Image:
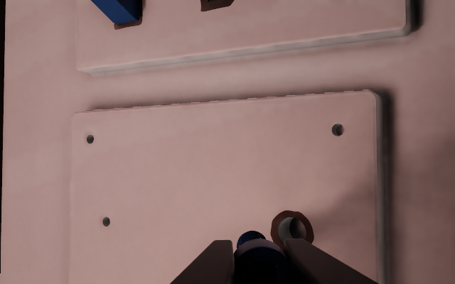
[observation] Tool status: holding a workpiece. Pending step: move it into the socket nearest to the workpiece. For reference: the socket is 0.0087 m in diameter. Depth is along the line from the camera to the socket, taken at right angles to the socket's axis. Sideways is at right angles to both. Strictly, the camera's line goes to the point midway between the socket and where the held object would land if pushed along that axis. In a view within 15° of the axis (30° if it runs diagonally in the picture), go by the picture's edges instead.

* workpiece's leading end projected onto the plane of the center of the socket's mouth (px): (275, 237)
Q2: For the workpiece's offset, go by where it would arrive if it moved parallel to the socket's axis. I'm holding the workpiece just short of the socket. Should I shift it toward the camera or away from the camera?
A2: I should shift it toward the camera.
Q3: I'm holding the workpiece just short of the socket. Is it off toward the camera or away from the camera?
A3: It's off away from the camera.
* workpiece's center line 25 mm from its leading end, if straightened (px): (202, 262)
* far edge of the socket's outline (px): (277, 237)
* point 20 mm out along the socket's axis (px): (262, 242)
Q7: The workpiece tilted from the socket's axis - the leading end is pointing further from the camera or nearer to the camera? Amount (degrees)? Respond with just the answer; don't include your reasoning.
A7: further, 26°
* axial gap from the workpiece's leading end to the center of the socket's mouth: 16.0 mm
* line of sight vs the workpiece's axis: 14°
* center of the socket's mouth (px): (291, 232)
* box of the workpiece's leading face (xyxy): [236, 230, 267, 261]
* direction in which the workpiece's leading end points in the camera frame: [-0.02, -0.02, 1.00]
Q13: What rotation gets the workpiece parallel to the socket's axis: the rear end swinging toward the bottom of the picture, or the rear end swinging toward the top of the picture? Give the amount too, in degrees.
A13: up, 14°
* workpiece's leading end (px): (252, 245)
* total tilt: 30°
